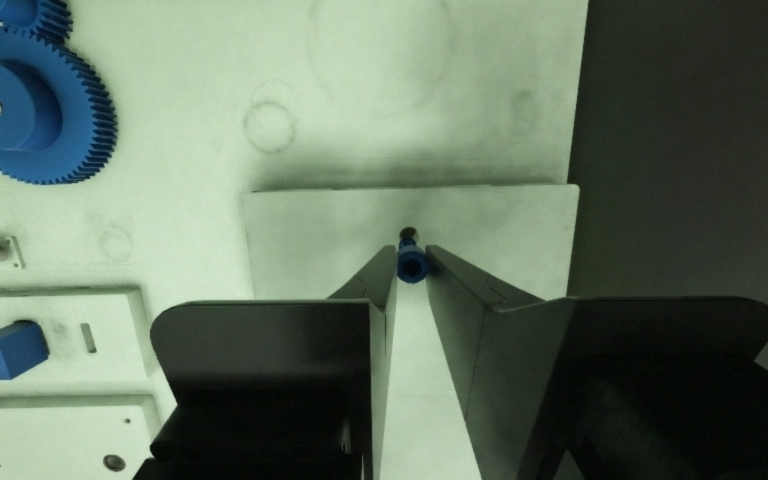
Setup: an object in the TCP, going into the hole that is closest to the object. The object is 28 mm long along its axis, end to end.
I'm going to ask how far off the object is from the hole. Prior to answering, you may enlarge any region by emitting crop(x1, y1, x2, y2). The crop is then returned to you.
crop(350, 190, 450, 290)
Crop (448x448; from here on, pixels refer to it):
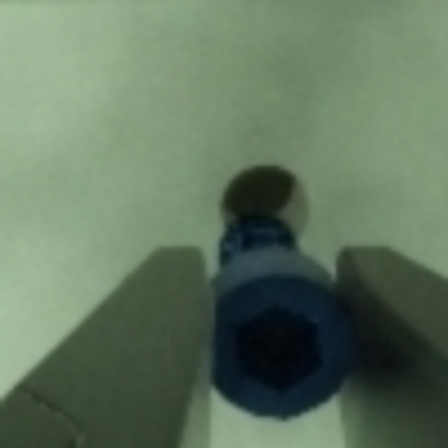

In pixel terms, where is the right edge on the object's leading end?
(297, 249)

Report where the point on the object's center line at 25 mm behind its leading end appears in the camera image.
(275, 336)

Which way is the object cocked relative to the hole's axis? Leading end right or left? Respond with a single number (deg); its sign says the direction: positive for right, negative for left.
1

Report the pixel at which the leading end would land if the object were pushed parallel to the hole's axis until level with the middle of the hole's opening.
(254, 239)

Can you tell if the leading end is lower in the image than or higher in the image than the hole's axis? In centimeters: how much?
Lower, 0.32 cm

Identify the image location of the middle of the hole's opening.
(265, 208)

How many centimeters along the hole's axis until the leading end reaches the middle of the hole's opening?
Can't tell exactly from nearly end-on: roughly 0.00 to 1.30 cm. A look from the side would help.

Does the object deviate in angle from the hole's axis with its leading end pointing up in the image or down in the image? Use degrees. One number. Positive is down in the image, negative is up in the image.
-2

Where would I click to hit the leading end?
(257, 249)
